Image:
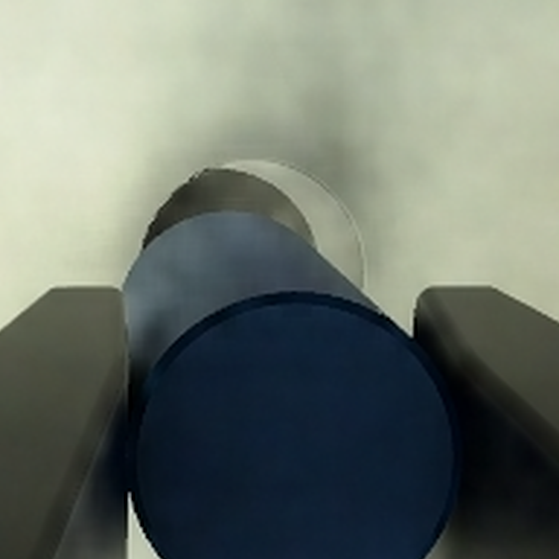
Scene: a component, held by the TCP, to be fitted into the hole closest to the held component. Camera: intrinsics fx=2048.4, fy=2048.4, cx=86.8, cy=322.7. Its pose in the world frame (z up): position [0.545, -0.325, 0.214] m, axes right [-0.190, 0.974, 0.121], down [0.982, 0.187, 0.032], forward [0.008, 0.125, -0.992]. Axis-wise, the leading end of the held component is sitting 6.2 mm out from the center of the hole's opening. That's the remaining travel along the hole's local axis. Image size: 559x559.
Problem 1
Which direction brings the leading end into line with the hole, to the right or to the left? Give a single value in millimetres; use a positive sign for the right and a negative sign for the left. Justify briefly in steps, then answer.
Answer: Leading end at [228, 323], hole at [252, 273]
Gap along the axis ≈ 6.2 mm
Pushed straight in, it lands at [212, 320]
Its miss has a component of 39.9 px to the left
Scale that way ≈ 13.23 px/mm
Offset = 39.9 / 13.23 = 3.0 mm
=> 3.0
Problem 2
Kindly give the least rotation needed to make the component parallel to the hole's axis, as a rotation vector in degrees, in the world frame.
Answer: [-6, -7, 0]
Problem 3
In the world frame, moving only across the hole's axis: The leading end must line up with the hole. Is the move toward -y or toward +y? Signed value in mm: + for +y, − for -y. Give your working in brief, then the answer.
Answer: Move to the right ≈ 3.0 mm, along [-0.19, 0.98, 0.00]
Move toward the bottom of the picture ≈ -3.5 mm, along [0.98, 0.19, 0.00]
y: 3.0 × 0.98 + -3.5 × 0.19 = 2.3 mm
=> 2.3
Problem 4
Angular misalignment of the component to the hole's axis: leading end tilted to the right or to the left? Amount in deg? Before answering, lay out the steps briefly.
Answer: Leading end at [228, 323]
30 mm back along its center line: [262, 393]
If it were straight, that would be at [328, 340]
The difference has a component of 64.1 px to the left
At about 17.26 px/mm, that's 64.1 / 17.26 = 3.7 mm
Its tail end leans asin(3.7 / 30) = 7° that way, so its leading end points to the right
=> 7° right
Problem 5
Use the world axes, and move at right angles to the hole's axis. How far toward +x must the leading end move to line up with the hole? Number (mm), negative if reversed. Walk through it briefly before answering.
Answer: Move to the right ≈ 3.0 mm, along [-0.19, 0.98, 0.00]
Move toward the bottom of the picture ≈ -3.5 mm, along [0.98, 0.19, 0.00]
x: 3.0 × -0.19 + -3.5 × 0.98 = -4.0 mm
=> -4.0
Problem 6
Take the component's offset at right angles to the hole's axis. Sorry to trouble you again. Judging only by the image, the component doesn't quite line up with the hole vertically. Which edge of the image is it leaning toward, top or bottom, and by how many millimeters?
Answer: Bottom, 3.5 mm
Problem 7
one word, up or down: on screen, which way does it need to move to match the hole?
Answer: up
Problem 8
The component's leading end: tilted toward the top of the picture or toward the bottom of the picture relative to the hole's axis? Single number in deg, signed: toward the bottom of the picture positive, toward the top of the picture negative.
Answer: -6
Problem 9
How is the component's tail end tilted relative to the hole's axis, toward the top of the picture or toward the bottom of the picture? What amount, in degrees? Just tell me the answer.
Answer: 6° down
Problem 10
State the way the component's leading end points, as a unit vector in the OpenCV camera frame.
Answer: [0.00, -0.13, 0.99]
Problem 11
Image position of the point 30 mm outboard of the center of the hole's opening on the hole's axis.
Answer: [353, 277]
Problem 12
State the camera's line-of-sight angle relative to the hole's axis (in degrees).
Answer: 12
